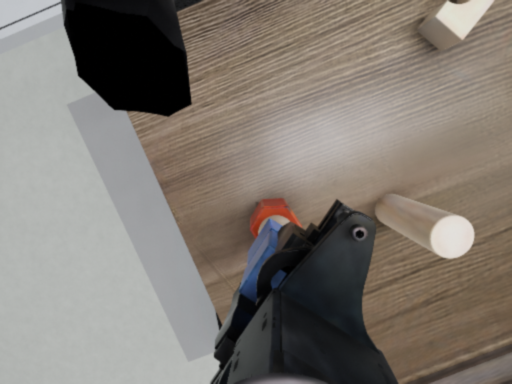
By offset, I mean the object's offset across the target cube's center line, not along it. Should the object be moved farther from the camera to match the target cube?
Yes

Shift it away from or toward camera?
Away

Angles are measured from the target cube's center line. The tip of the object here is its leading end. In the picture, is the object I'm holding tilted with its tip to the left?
No

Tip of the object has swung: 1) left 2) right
2
